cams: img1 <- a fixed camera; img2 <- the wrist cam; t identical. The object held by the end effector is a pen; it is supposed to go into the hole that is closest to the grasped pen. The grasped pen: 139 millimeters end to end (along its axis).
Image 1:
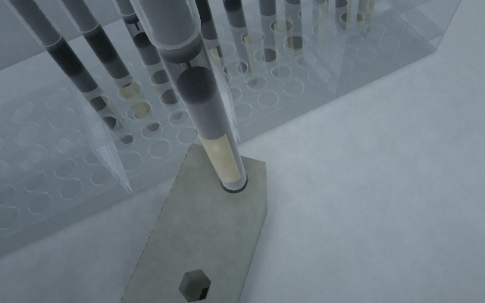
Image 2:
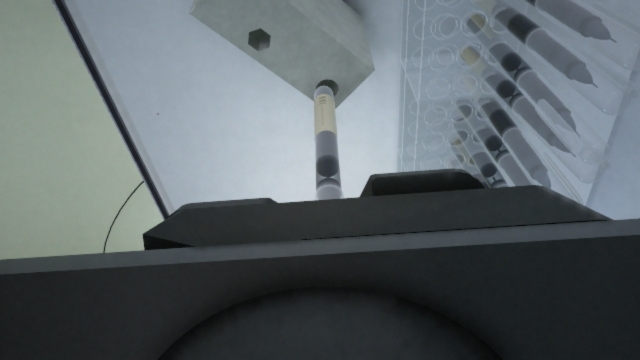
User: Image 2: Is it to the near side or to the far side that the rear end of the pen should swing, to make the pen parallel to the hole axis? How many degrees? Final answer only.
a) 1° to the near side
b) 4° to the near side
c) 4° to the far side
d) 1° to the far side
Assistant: c
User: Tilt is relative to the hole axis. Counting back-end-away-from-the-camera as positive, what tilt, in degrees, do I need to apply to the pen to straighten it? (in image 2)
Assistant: 4 degrees
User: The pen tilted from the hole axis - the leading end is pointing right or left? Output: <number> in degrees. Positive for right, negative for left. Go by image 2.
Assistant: 0
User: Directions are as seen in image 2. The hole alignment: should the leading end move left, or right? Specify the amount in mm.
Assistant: right, 2 mm
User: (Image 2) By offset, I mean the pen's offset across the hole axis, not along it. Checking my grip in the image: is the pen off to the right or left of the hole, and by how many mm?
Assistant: Left, 2 mm
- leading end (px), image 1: (234, 180)
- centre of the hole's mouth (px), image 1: (234, 179)
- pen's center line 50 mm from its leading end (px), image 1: (207, 112)
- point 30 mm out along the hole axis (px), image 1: (225, 143)
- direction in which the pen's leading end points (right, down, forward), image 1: [0.13, 0.44, 0.89]
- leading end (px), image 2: (323, 92)
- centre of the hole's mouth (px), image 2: (327, 89)
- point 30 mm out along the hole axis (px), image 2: (329, 123)
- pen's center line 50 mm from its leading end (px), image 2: (326, 148)
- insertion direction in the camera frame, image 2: [-0.03, -0.67, 0.74]
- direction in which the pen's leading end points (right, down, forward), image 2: [-0.02, -0.62, 0.78]
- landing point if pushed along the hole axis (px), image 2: (323, 89)
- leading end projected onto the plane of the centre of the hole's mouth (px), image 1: (235, 183)
